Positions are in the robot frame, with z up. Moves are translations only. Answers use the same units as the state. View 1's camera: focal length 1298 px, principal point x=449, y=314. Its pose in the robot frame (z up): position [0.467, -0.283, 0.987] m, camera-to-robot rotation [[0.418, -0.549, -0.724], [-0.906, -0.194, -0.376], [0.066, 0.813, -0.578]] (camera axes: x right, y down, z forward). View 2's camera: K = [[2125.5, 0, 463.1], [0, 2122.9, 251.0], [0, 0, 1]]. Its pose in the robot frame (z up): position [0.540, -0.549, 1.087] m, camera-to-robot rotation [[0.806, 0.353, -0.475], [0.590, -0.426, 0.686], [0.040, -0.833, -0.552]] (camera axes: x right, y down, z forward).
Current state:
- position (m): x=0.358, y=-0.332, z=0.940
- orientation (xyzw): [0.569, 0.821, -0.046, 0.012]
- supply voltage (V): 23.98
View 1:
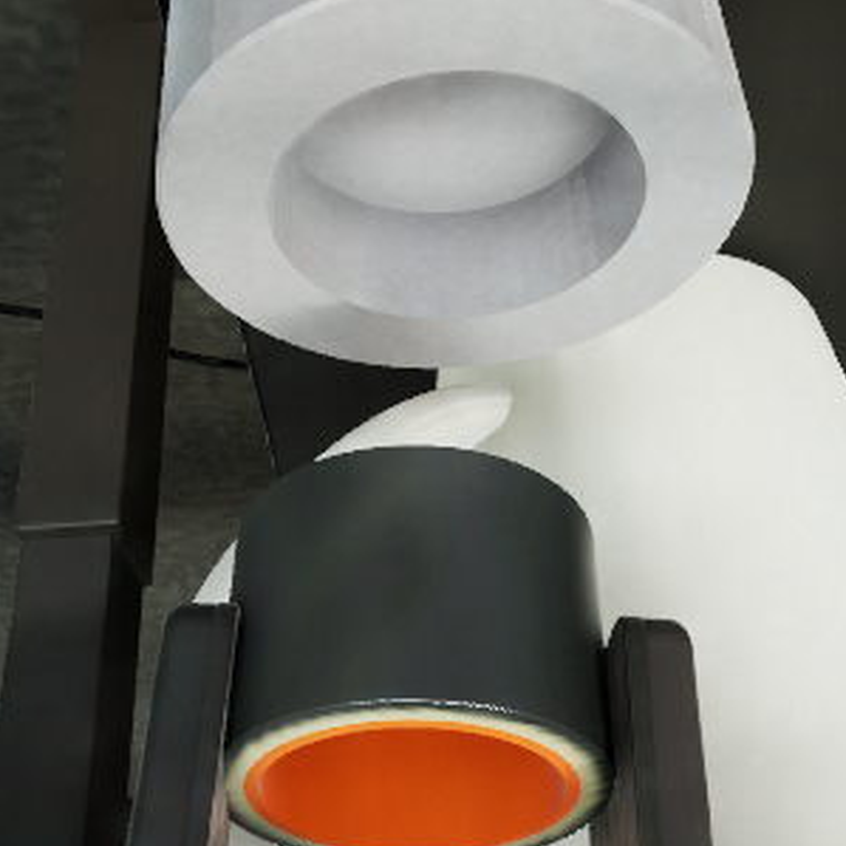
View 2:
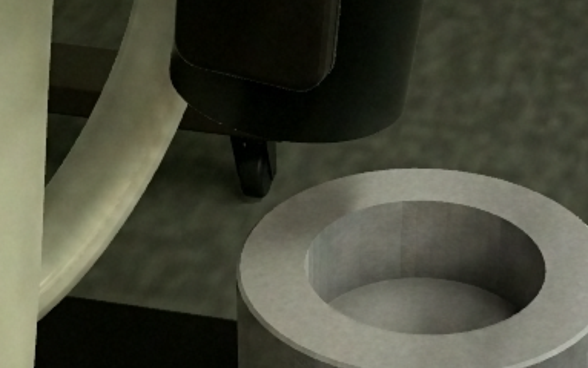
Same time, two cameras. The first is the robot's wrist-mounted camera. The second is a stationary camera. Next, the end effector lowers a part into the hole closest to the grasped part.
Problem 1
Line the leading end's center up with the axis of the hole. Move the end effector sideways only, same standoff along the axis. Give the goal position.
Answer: x=0.382, y=-0.328, z=0.940
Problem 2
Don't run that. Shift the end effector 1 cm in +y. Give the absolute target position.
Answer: x=0.358, y=-0.322, z=0.940
